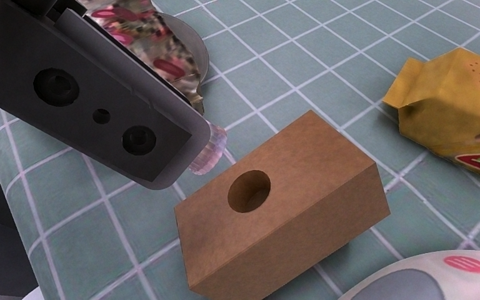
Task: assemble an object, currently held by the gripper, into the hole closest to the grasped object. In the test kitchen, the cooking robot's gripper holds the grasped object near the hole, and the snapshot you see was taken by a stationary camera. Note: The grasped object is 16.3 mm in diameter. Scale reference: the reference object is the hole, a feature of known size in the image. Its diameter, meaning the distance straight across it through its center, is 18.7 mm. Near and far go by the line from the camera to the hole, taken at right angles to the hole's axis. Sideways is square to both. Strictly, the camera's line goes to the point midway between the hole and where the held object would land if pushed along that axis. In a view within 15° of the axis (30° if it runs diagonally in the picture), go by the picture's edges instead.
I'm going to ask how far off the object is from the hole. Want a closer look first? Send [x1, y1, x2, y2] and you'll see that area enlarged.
[150, 110, 290, 250]
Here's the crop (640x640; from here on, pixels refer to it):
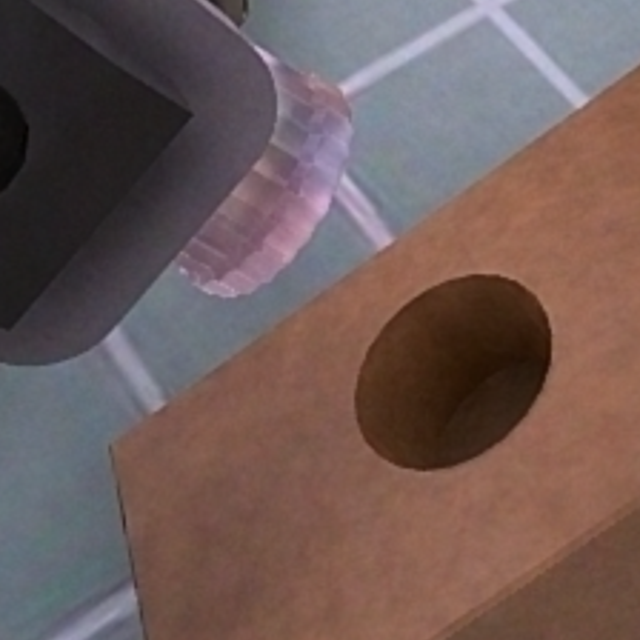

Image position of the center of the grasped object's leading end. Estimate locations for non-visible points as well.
(280, 192)

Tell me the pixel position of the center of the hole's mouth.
(450, 367)

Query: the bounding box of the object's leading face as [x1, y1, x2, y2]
[208, 88, 358, 302]

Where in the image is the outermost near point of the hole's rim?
(511, 432)

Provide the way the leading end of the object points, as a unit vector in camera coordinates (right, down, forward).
[0.74, 0.47, 0.48]

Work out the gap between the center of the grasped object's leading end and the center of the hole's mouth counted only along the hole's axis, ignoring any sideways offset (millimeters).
27.1 mm

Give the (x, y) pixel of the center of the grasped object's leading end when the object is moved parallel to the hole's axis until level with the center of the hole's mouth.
(464, 388)

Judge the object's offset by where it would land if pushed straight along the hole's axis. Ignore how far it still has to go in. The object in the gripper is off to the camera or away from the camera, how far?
To the camera, 2.7 mm.

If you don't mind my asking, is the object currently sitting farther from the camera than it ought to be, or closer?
closer

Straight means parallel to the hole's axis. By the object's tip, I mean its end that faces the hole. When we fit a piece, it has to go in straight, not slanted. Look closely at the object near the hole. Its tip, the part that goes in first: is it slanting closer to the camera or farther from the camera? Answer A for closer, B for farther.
A

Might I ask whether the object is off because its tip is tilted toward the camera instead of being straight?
Yes

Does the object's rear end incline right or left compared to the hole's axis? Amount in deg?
left, 15.1 degrees

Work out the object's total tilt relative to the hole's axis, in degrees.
18.5 degrees
